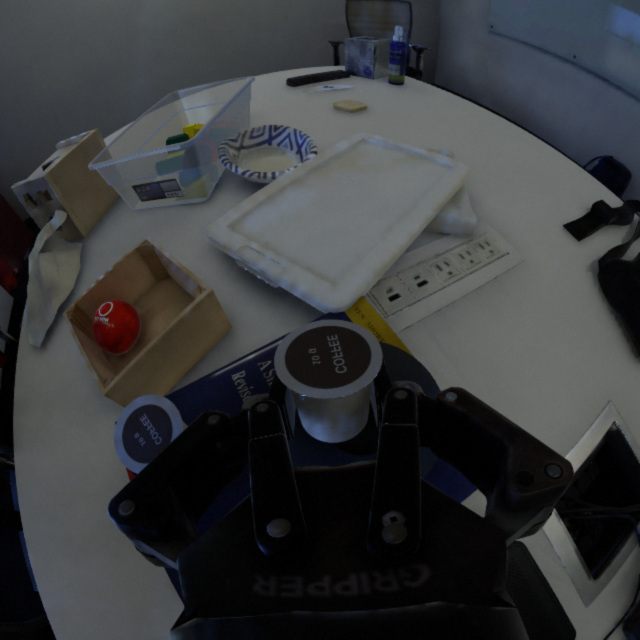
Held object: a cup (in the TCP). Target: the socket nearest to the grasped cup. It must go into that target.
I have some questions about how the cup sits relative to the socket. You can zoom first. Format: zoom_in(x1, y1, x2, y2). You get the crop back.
zoom_in(270, 300, 500, 530)
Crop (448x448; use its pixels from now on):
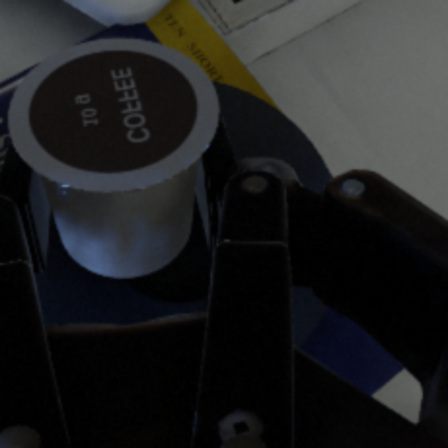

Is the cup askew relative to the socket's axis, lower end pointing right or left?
right

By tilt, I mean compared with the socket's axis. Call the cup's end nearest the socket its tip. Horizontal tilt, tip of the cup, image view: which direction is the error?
Right

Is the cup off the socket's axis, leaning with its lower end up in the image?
no
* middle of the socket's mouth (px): (178, 227)
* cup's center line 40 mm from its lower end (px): (114, 126)
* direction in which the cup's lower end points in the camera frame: [0.09, 0.77, 0.63]
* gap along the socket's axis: 6.7 mm
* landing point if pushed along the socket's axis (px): (125, 227)
